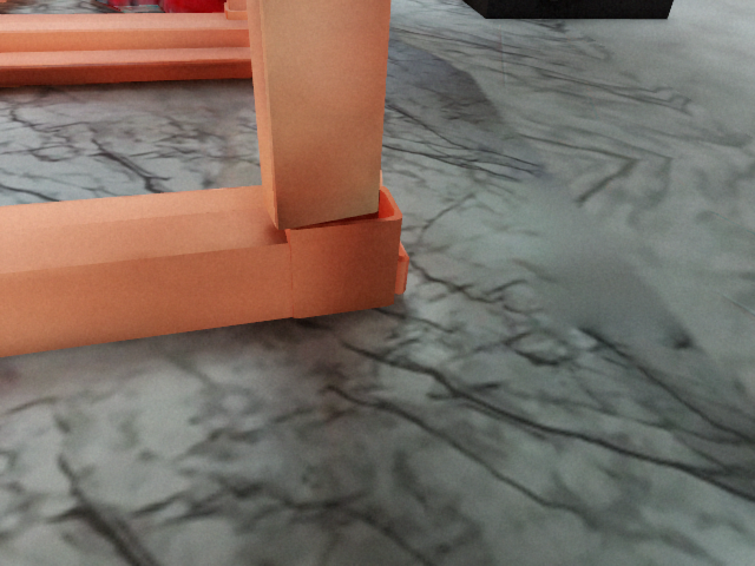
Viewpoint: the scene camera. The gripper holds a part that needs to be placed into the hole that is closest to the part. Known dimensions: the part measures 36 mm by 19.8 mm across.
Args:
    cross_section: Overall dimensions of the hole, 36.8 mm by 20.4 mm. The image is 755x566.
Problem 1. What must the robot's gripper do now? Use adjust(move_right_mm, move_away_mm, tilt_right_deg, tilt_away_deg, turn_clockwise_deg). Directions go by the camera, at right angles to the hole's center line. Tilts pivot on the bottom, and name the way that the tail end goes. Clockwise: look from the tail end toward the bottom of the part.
adjust(6.8, 3.5, 1, 2, 7)
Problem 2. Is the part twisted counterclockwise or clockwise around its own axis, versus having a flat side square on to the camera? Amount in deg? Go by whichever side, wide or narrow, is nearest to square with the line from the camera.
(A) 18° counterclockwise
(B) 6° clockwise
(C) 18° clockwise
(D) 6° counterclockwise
A
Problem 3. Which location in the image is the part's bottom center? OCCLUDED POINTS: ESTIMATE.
[320, 205]
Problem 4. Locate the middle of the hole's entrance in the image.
[340, 206]
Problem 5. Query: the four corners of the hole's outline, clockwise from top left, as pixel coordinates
[283, 196], [382, 187], [398, 216], [293, 227]
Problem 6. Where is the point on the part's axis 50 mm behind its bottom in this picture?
[318, 59]
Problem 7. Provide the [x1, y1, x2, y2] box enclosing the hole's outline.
[283, 187, 398, 227]
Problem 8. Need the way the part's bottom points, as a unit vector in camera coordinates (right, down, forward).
[-0.05, 0.76, 0.65]
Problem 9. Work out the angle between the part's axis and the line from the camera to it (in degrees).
57°
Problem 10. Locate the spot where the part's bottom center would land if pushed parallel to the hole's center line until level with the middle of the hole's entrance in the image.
[320, 211]
